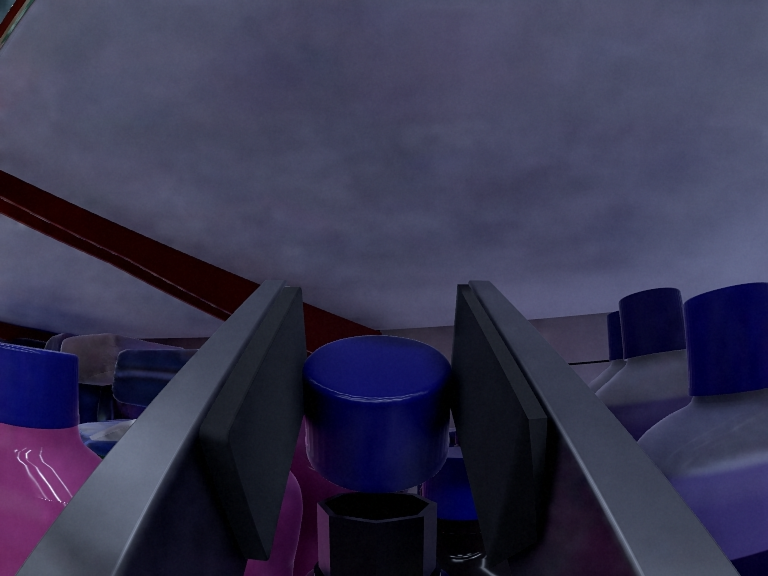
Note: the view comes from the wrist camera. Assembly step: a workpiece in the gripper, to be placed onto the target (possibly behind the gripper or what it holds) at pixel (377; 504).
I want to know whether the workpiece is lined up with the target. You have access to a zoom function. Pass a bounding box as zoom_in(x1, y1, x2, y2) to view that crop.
zoom_in(200, 296, 480, 576)
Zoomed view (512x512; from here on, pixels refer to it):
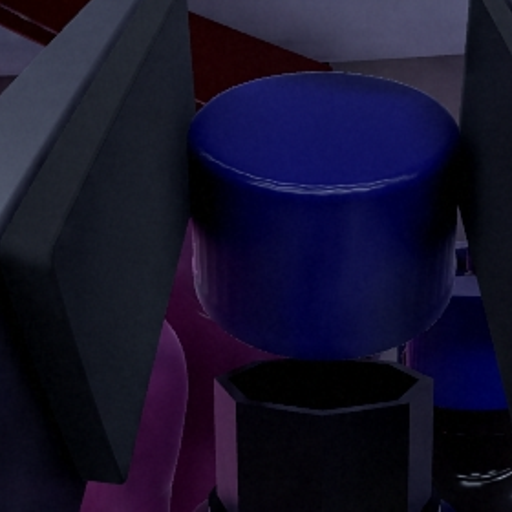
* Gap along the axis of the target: 11.5 mm
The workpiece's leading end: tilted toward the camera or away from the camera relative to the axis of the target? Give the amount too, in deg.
31° away
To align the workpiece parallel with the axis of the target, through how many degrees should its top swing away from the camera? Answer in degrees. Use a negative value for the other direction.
31
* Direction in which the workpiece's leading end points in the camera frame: [-0.01, 0.96, 0.27]
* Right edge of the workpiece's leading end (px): (452, 269)
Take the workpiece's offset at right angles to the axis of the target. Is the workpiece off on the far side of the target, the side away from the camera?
Yes
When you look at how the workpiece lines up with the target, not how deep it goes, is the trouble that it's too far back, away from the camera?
Yes
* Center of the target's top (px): (324, 380)
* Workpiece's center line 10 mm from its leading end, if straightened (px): (324, 183)
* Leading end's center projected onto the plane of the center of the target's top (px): (324, 371)
